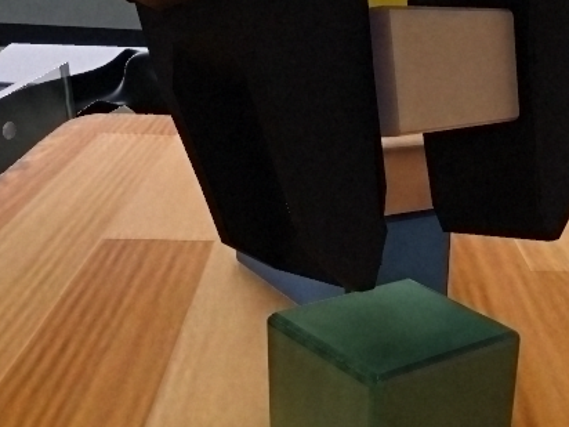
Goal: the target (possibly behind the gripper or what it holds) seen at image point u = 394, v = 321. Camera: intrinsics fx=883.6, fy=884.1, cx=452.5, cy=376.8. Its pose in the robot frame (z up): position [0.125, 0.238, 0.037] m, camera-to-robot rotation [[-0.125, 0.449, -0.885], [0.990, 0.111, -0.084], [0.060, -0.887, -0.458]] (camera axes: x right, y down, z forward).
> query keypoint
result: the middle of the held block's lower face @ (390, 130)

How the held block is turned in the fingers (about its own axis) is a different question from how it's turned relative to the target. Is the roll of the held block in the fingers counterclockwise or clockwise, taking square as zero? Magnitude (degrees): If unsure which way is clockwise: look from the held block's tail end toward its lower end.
Counterclockwise, 9 deg

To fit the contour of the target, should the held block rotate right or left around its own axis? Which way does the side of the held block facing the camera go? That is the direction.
Left

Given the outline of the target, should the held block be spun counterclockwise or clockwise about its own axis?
Clockwise

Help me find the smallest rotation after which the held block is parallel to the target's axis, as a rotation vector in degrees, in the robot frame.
[-9, 8, 0]

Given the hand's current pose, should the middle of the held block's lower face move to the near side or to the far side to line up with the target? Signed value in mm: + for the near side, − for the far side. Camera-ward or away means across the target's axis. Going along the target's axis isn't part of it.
-2.7

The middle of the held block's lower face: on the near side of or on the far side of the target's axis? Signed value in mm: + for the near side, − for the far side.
2.7

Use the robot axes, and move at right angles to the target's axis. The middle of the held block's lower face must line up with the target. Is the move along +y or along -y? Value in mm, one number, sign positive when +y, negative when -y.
0.9

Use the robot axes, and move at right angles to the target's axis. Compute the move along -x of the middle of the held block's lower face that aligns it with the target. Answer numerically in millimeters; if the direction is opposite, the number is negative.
2.9

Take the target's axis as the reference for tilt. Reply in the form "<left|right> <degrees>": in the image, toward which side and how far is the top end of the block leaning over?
left 7

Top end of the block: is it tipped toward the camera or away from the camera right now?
away

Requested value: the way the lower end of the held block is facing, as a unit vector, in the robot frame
[0.14, 0.15, -0.98]
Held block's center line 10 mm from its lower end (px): (383, 55)
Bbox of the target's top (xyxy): [263, 275, 525, 381]
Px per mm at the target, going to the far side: 2.5
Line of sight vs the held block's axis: 88 deg
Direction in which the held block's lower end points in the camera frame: [0.07, 0.95, 0.31]
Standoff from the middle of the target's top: 30.5 mm
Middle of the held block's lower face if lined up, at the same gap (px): (400, 126)
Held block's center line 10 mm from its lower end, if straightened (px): (392, 55)
